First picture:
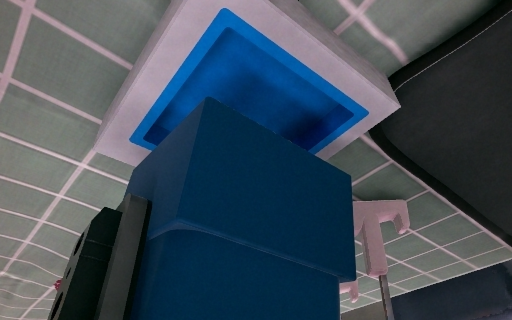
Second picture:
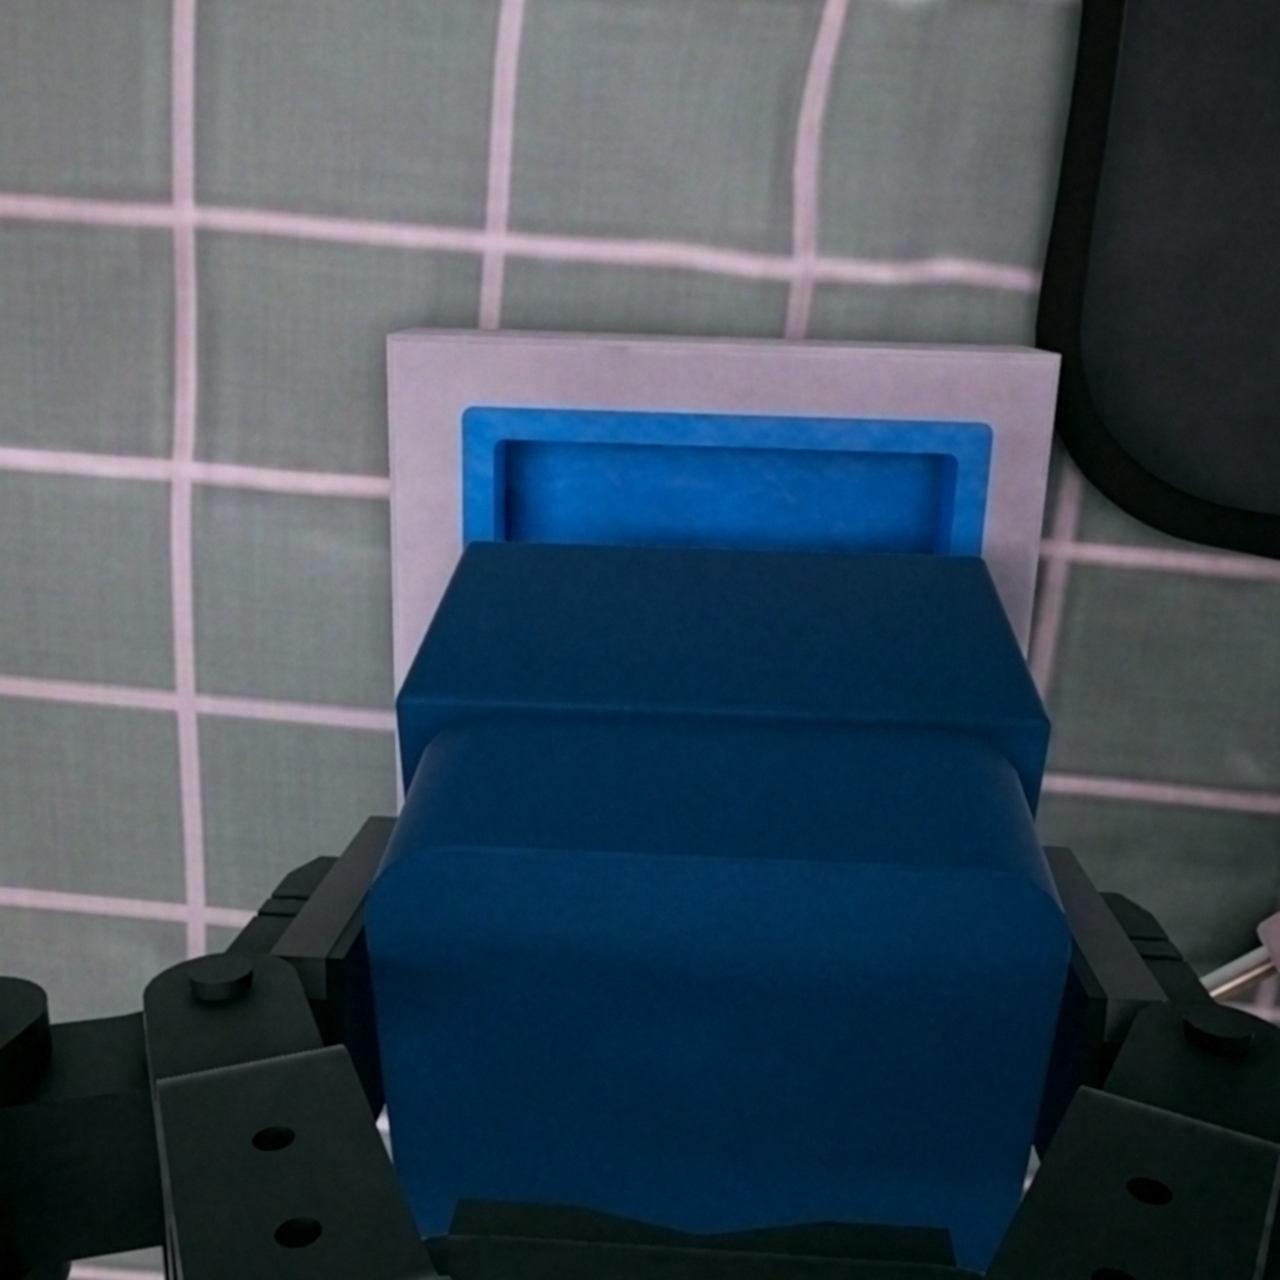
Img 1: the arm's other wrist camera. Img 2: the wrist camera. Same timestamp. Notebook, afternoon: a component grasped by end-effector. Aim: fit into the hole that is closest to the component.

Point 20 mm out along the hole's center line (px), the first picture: [248, 163]
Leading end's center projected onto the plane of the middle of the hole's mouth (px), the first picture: [236, 137]
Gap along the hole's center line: 19.8 mm
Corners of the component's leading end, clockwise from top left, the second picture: [463, 538], [988, 555], [931, 963], [488, 942]
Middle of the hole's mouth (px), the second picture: [714, 668]
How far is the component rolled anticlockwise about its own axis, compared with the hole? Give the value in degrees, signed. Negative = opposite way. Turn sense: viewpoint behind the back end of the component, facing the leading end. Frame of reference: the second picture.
+1
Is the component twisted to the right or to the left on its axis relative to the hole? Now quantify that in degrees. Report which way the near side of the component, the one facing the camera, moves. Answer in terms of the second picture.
1 deg left
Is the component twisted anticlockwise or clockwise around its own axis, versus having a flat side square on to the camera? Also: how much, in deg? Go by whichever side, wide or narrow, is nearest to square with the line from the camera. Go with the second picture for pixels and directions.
0 deg
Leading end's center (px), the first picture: [236, 173]
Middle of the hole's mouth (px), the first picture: [246, 127]
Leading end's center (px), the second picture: [714, 767]
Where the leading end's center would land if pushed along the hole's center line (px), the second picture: [712, 718]
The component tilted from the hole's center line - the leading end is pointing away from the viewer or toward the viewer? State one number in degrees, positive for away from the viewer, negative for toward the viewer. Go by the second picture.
-12
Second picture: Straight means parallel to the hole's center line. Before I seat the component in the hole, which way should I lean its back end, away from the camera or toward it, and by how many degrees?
Toward the camera, by 12 degrees.
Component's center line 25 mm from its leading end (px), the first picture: [226, 233]
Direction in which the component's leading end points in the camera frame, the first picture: [0.11, -0.84, 0.52]
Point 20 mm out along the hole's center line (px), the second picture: [718, 713]
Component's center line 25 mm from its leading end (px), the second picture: [711, 885]
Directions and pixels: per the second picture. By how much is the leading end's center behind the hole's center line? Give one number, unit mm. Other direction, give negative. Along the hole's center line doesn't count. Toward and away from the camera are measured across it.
+7.5
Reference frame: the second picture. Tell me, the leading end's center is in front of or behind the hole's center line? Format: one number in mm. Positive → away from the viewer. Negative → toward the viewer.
+7.5
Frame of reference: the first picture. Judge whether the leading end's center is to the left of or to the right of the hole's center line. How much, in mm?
4.6 mm left
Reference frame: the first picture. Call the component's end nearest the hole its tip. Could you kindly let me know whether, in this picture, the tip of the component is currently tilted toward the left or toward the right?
The tip is tilted toward the right.
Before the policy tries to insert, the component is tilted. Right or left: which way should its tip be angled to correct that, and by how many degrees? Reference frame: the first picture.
Left, 8 degrees
